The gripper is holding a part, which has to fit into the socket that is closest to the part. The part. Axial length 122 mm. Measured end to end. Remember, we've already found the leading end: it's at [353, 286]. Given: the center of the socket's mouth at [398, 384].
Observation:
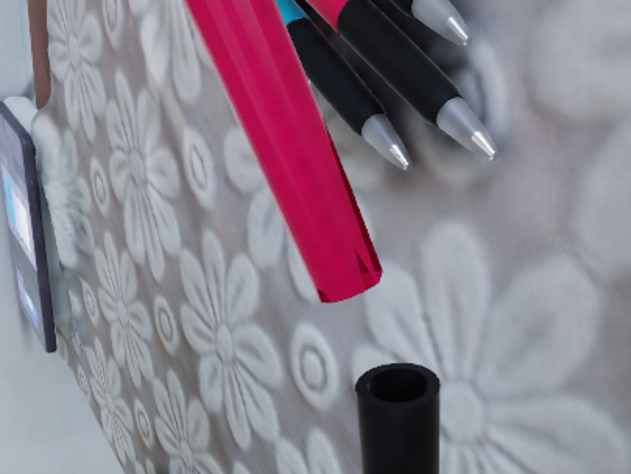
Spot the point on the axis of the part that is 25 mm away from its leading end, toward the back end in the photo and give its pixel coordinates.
[248, 39]
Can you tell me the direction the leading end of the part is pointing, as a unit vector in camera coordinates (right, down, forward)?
[0.36, 0.86, 0.35]
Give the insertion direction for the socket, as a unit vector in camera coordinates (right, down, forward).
[0.04, 0.88, 0.48]
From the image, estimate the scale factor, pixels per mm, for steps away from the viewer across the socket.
4.4
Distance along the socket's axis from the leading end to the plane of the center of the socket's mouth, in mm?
13.9 mm
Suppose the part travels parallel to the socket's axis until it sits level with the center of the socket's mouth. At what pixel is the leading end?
[360, 398]
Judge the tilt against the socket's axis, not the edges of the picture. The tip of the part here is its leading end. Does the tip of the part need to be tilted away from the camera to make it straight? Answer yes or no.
yes
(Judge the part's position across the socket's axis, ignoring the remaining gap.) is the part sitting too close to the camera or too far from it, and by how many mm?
too close to the camera, 2.6 mm
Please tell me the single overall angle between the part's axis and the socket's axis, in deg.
20°
